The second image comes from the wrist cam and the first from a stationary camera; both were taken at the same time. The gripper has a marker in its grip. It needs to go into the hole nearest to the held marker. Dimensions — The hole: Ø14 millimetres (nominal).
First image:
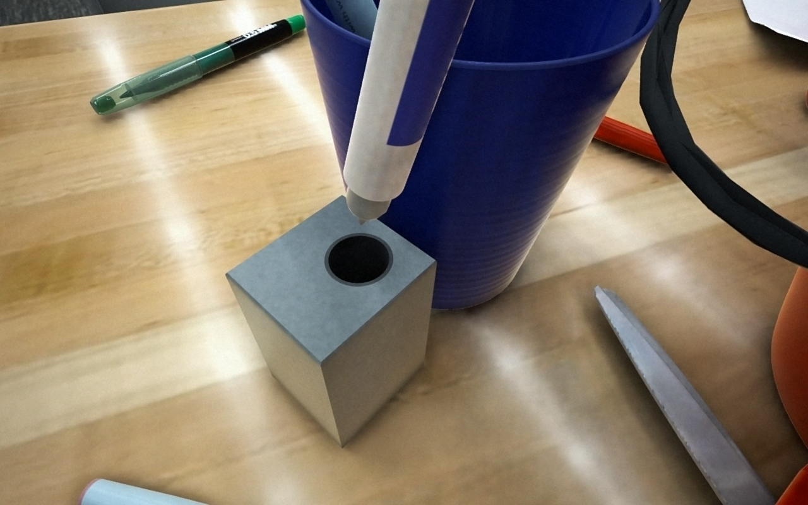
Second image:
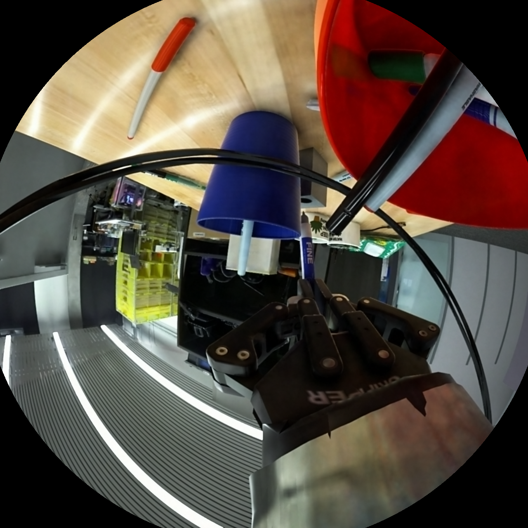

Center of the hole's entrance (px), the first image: [359, 258]
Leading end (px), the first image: [360, 223]
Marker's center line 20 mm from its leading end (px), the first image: [380, 157]
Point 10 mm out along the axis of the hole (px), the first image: [356, 229]
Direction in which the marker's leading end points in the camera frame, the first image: [-0.25, 0.53, 0.81]
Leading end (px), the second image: [303, 211]
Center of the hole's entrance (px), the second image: [304, 200]
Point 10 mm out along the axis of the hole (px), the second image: [303, 210]
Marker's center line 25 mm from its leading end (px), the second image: [305, 235]
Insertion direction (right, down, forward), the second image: [0.12, -0.99, -0.01]
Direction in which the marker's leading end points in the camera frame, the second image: [-0.02, -0.98, 0.20]
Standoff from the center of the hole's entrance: 11 mm
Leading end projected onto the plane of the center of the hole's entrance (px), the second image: [304, 200]
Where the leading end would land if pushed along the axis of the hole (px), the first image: [363, 256]

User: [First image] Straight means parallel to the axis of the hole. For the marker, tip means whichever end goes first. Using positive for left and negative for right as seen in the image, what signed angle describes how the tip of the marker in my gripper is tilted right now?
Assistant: 12.1°

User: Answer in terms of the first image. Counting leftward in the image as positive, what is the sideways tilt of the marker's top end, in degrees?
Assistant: -12.1°

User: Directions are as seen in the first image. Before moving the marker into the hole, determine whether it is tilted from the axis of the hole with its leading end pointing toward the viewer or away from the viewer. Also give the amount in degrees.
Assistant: Away, 7.9°

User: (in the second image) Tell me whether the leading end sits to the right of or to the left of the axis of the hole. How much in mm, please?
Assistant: 0 mm
